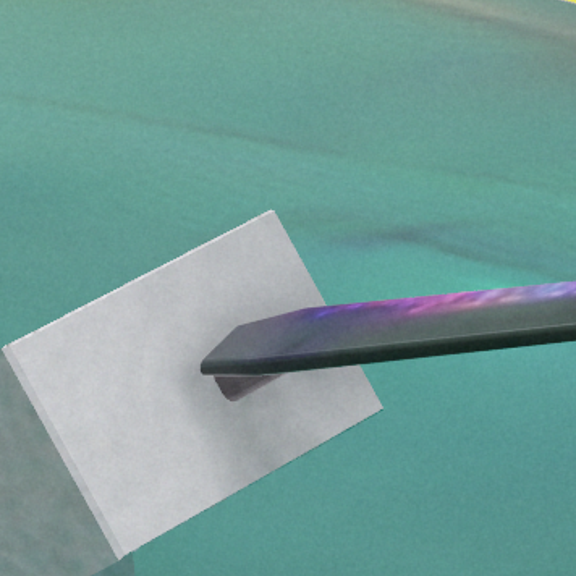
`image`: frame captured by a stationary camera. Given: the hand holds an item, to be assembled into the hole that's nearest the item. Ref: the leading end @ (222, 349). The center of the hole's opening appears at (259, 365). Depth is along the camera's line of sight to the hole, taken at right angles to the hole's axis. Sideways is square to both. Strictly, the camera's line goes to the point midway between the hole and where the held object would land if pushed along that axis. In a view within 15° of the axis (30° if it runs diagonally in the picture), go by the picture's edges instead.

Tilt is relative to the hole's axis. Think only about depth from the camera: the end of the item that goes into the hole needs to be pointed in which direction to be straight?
Away from the camera
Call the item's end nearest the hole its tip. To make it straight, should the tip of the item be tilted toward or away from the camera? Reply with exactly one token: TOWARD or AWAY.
AWAY
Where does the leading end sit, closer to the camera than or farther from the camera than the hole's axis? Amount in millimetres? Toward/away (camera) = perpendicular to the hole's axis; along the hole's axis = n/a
9.8 mm closer
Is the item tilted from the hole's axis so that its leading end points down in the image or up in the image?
Up
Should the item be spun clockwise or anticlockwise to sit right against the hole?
clockwise
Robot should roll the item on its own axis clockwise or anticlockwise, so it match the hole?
clockwise
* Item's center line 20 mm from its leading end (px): (377, 333)
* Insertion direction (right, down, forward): [-0.66, 0.36, 0.66]
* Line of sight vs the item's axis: 55.6°
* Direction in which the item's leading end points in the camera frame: [-0.82, 0.08, 0.56]
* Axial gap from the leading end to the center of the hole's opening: 5.1 mm
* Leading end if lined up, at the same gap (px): (290, 347)
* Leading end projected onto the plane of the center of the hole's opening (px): (191, 367)
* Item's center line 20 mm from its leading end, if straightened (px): (346, 279)
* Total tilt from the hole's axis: 19.7°
